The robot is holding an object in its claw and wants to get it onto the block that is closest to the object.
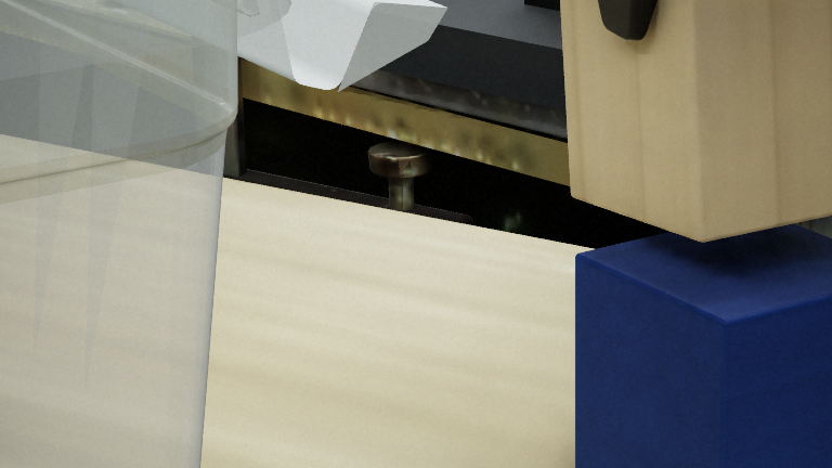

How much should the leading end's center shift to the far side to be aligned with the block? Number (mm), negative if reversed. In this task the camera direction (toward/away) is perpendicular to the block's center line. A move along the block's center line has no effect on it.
-10

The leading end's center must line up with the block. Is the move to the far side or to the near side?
near side

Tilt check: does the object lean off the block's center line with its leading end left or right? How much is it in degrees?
right, 3°

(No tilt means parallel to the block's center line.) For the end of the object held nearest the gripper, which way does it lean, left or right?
left

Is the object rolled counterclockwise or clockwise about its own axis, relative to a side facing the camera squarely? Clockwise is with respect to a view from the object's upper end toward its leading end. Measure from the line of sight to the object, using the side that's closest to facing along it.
counterclockwise

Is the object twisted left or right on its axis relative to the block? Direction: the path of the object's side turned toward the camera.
left

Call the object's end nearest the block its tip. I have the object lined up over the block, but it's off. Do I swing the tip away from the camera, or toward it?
Away from the camera.

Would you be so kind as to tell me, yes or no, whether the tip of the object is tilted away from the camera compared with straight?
No

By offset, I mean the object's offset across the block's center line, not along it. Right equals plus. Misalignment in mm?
-2 mm

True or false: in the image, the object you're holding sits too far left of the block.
True

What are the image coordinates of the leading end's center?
(735, 199)

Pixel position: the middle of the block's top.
(744, 262)

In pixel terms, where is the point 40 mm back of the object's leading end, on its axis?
(728, 12)

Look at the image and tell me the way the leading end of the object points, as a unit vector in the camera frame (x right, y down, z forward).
[0.07, 0.97, 0.25]

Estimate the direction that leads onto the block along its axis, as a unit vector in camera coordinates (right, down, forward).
[0.02, 0.95, 0.32]

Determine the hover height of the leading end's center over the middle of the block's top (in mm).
10 mm

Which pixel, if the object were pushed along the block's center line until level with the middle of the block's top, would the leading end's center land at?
(734, 246)

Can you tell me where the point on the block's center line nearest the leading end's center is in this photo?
(745, 214)

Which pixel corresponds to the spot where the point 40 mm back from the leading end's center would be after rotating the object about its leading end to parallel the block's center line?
(739, 15)
